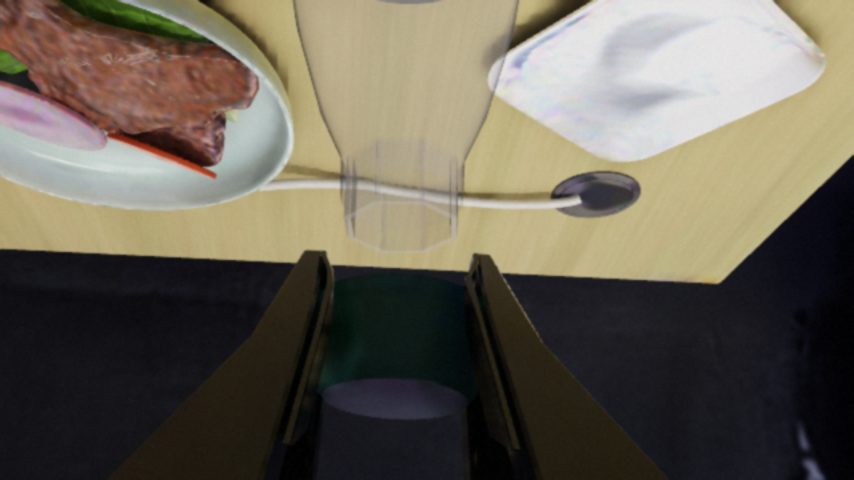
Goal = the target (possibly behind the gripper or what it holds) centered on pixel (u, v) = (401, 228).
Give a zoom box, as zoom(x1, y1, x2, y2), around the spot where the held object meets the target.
zoom(250, 130, 590, 470)
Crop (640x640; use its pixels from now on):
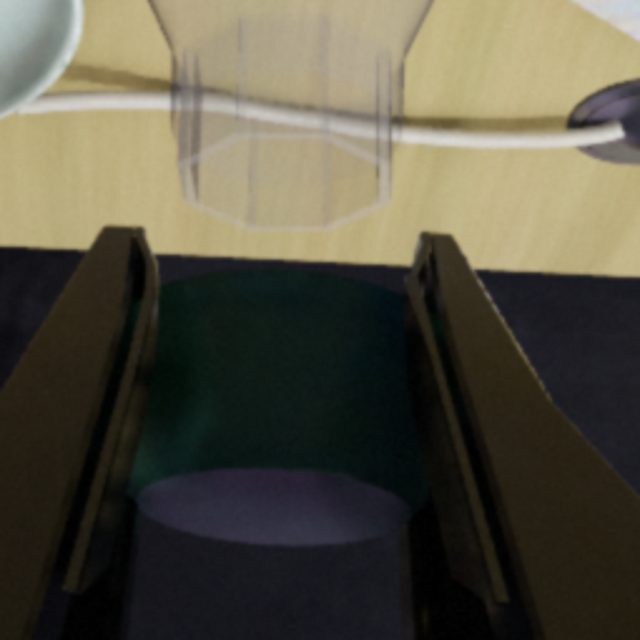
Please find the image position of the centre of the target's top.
(286, 184)
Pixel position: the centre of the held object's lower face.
(283, 332)
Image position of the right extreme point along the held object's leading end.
(437, 340)
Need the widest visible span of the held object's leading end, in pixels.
308 px
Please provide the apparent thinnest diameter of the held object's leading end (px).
117 px
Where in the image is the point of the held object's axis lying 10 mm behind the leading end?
(278, 425)
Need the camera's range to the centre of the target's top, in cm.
17.0 cm
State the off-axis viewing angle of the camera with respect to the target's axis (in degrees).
62°
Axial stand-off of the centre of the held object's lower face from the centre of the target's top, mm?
18.8 mm
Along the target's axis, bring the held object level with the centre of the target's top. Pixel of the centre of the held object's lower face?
(286, 172)
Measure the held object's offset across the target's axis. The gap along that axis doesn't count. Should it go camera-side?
No.
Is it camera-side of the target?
Yes.
